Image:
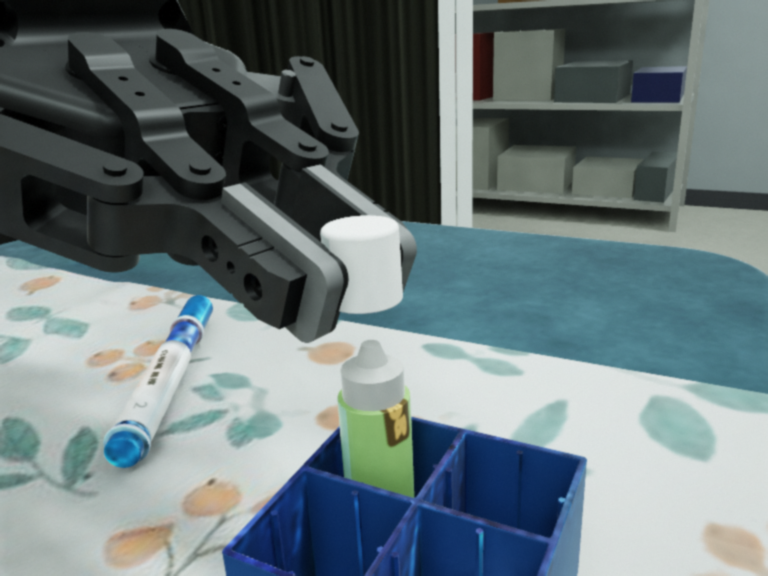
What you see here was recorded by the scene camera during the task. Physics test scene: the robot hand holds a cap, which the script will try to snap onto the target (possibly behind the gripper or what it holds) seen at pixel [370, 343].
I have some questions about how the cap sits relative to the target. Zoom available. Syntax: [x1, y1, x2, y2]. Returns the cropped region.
[290, 200, 460, 370]
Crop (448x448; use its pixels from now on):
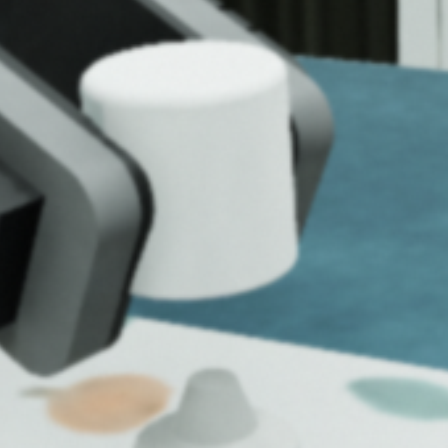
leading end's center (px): (198, 262)
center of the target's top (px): (212, 379)
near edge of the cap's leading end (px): (200, 301)
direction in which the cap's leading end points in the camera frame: [0.06, 0.93, 0.35]
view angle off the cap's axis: 68.4°
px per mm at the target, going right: 11.1
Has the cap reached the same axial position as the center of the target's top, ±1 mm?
no
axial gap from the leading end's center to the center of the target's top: 10 mm
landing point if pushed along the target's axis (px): (204, 362)
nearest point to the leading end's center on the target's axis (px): (206, 277)
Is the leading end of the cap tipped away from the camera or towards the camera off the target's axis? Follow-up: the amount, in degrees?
towards, 0.8°
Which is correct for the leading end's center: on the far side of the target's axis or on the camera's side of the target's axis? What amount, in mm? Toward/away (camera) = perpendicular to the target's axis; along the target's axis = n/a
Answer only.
far side, 4 mm
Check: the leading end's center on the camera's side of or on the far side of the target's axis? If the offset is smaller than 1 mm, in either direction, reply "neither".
far side
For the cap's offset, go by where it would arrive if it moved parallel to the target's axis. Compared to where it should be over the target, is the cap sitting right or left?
left
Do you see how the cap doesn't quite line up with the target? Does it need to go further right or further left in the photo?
It needs to go further right.
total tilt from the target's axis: 1.3°
